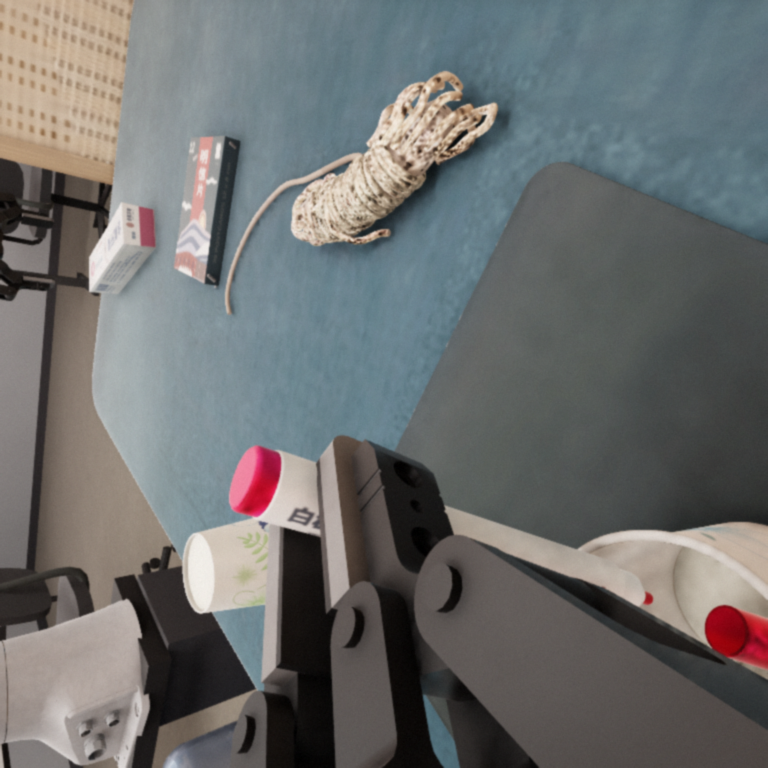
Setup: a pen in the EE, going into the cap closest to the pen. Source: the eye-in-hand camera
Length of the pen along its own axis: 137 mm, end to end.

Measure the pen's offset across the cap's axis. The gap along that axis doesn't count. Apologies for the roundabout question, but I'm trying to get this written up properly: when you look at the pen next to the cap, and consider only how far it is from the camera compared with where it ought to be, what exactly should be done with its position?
Move it closer to the camera
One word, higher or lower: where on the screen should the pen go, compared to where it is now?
lower
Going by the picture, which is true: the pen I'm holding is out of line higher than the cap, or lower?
higher
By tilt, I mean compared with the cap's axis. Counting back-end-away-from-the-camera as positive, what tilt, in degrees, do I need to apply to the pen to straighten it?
15 degrees
